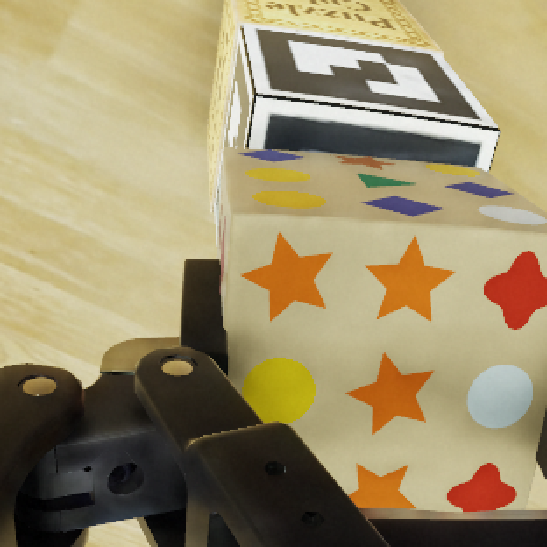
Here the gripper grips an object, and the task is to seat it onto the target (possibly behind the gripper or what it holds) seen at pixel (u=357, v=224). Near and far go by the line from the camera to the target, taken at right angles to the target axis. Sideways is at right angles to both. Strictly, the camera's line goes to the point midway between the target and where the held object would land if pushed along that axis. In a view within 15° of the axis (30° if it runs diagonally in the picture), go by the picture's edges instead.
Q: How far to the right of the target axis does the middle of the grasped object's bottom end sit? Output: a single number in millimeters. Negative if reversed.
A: -6.6
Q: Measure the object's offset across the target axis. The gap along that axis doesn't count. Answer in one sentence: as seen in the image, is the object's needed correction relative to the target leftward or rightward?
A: Its needed correction is rightward.
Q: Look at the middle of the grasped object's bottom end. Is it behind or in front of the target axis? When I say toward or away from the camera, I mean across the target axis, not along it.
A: Behind
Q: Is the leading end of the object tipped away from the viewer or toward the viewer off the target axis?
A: Away
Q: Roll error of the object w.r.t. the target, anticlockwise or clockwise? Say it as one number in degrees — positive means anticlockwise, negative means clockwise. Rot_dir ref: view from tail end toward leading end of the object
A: 4
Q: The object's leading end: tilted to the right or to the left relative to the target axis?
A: Left
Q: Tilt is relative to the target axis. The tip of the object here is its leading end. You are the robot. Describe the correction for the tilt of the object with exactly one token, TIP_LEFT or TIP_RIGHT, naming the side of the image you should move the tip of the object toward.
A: TIP_RIGHT
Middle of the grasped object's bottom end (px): [344, 282]
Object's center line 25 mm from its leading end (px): [362, 323]
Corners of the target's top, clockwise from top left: [252, 93], [503, 129], [441, 335], [219, 314]
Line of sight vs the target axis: 30 deg
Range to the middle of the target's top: 20.3 cm
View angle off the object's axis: 20 deg
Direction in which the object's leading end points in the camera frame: [0.03, -0.38, 0.93]
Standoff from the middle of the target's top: 11.2 mm
